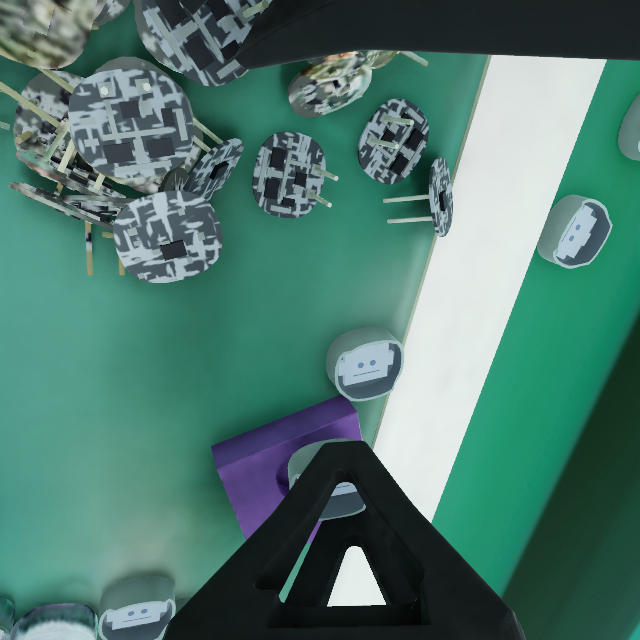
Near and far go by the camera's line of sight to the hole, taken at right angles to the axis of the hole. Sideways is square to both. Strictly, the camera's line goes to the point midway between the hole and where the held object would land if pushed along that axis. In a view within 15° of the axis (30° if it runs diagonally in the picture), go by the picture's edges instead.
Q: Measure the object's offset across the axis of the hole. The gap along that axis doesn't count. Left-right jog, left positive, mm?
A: 5.9 mm
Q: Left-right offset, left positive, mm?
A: -5.9 mm
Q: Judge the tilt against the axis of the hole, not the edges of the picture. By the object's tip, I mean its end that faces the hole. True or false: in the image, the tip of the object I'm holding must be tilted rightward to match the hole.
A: False
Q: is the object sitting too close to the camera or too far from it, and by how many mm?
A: too close to the camera, 14.3 mm
